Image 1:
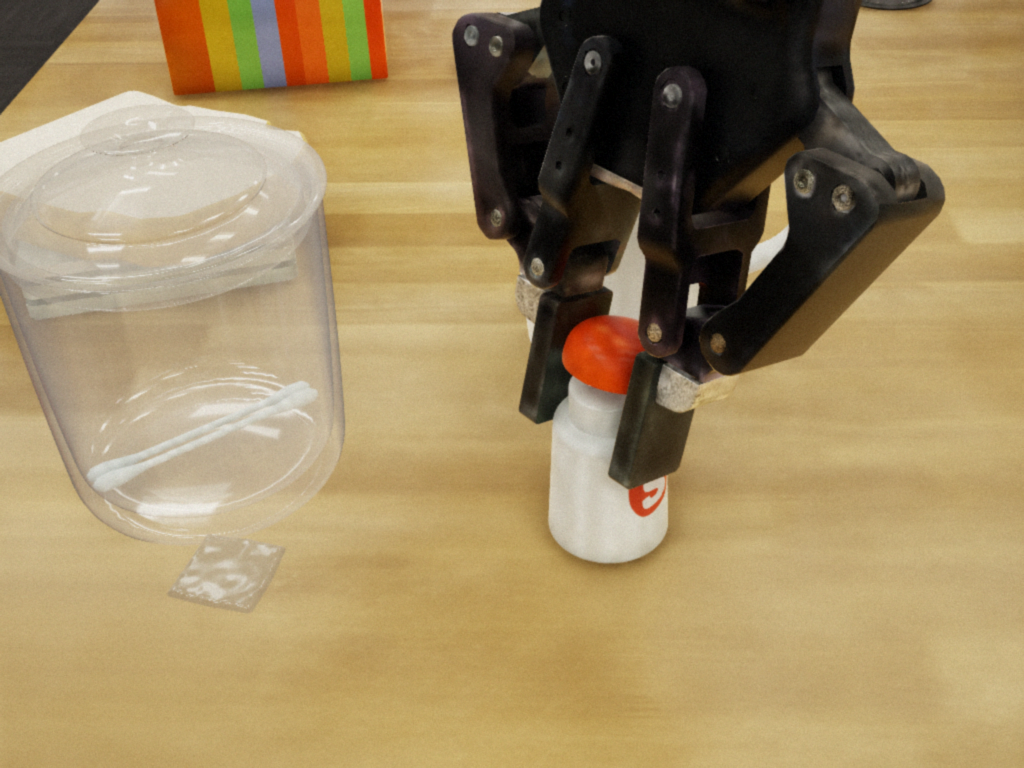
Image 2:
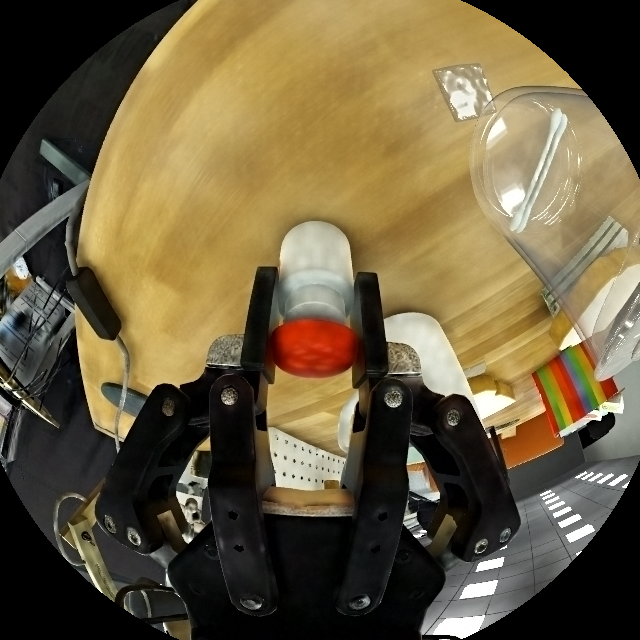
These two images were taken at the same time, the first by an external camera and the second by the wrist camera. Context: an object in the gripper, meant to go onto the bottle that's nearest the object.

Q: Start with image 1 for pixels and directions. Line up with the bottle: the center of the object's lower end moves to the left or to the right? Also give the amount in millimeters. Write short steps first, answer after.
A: Leading end at [616, 368], bottle at [609, 384]
Gap along the axis ≈ 4.0 mm
Pushed straight on, it lands at [616, 380]
Its miss has a component of 6.5 px to the right
Scale that way ≈ 3.75 px/mm
Offset = 6.5 / 3.75 = 1.7 mm
Answer: 1.7 mm left
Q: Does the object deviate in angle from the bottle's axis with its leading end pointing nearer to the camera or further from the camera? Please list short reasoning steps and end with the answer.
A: Leading end at [616, 368]
10 mm back along its center line: [623, 335]
If it were straight, that would be at [617, 337]
The difference has a component of 3.5 px further from the camera
At about 2.19 px/mm, that's 3.5 / 2.19 = 1.6 mm
Its tail end leans asin(1.6 / 10) = 9° that way, so its leading end points nearer to the camera
Answer: nearer
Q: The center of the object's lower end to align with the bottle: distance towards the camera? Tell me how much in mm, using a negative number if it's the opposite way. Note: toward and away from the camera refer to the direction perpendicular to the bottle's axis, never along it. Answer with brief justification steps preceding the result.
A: Image 1: leading end at [616, 368], bottle at [609, 384]
Image 2: leading end at [314, 339], bottle at [314, 326]
Let g be the gap along the axis, d the offset away from image 1's camera, and s the offset to the right in image 1
s ≈ 1.7 mm
In image 1 it looks 4.2 mm out along the axis: 0.8 g + 0.6 d = 4.2
In image 2 it looks -0.1 mm across the axis (right is positive): 0.68 d - 0.73 s = -0.1
Solving: g = 4.0 mm, d = 1.7 mm
Answer: 1.7
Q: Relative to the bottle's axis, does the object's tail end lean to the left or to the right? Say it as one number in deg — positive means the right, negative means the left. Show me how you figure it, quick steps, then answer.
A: Leading end at [616, 368]
10 mm back along its center line: [623, 335]
If it were straight, that would be at [617, 337]
The difference has a component of 6.7 px to the right
At about 3.84 px/mm, that's 6.7 / 3.84 = 1.7 mm
Its tail end leans asin(1.7 / 10) = 10° that way, so its leading end points to the left
Answer: 10
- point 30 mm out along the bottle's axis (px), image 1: [610, 289]
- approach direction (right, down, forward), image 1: [0.04, 0.80, 0.60]
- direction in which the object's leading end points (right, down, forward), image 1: [-0.15, 0.87, 0.47]
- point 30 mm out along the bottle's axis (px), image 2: [314, 408]
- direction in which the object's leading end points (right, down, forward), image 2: [0.02, -0.87, 0.49]
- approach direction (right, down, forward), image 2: [-0.01, -0.73, 0.68]
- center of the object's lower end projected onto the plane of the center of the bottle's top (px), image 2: [314, 331]
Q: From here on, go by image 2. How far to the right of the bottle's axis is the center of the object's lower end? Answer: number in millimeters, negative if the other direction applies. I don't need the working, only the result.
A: -0.1
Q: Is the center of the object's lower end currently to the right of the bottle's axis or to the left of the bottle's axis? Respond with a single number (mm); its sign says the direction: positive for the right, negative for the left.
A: -0.1
